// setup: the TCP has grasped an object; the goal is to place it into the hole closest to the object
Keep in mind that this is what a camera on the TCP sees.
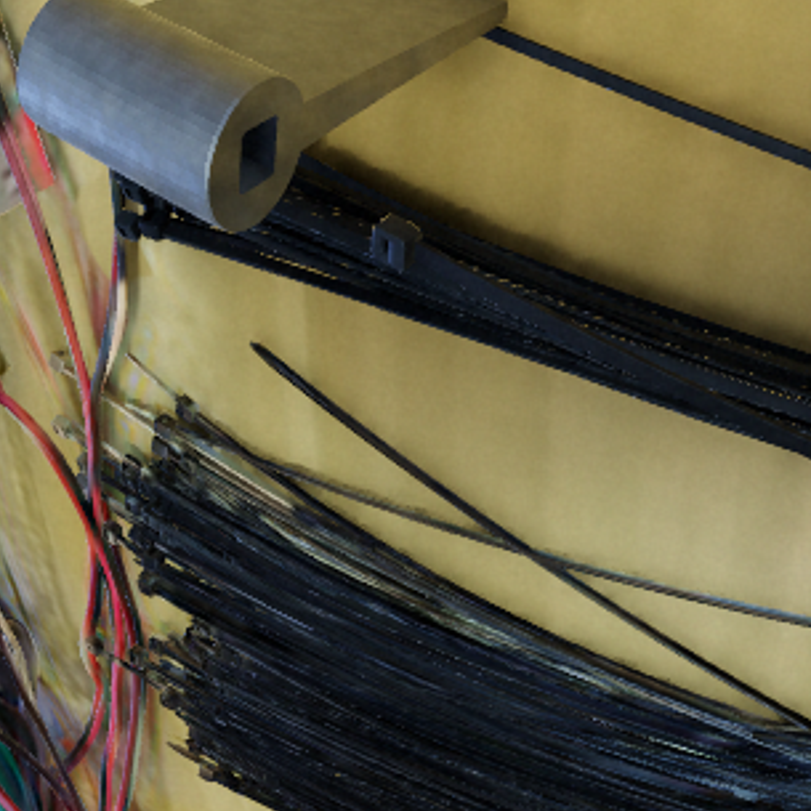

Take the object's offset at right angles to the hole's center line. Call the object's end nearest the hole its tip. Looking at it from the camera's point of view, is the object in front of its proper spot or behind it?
behind

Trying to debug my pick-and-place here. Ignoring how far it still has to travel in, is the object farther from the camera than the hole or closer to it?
Farther

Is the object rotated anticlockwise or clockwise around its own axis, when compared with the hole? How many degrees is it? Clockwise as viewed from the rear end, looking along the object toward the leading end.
Unclear from this view: probably between 1 degree anticlockwise and 31 degrees anticlockwise. A closer look or another angle would help.

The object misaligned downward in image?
Yes

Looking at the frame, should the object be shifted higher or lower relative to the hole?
Higher

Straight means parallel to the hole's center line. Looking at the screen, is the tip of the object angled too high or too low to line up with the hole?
Too high

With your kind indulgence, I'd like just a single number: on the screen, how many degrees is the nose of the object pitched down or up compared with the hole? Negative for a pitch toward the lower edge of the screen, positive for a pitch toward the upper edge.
+4°

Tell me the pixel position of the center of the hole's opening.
(258, 155)

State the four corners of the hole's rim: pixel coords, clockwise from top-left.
(241, 134), (278, 113), (274, 174), (239, 197)

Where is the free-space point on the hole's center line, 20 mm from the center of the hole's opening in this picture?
(384, 215)

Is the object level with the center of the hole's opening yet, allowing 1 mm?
No

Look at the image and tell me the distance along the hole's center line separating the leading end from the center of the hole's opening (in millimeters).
17.8
